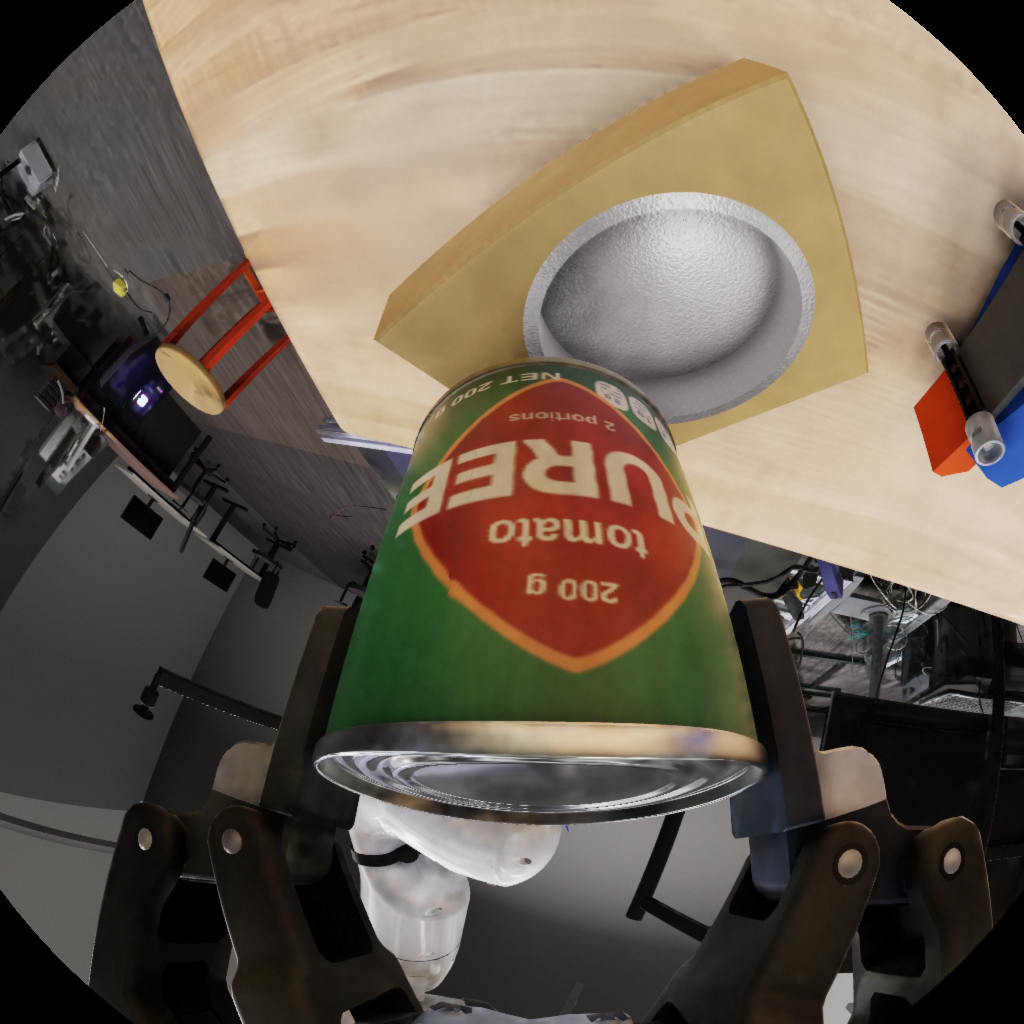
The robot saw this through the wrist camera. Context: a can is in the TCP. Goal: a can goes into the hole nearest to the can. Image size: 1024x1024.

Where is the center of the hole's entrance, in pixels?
(676, 332)

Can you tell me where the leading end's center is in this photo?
(544, 478)

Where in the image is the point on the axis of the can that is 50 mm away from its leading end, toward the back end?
(543, 662)

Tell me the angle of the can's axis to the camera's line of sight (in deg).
40 degrees

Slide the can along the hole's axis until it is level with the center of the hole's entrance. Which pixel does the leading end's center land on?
(542, 395)

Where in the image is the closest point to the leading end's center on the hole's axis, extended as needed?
(703, 418)

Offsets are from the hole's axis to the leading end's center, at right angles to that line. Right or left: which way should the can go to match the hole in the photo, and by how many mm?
Right, 38 mm

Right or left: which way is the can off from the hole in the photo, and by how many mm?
Left, 38 mm

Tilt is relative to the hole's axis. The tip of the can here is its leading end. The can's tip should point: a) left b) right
b

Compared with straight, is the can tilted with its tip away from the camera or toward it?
It's tilted with its tip away from the camera.

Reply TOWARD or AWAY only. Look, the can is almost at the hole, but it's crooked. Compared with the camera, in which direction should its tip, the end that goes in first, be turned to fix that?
TOWARD

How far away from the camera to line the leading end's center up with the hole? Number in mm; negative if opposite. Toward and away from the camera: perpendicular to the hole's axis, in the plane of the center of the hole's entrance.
-17
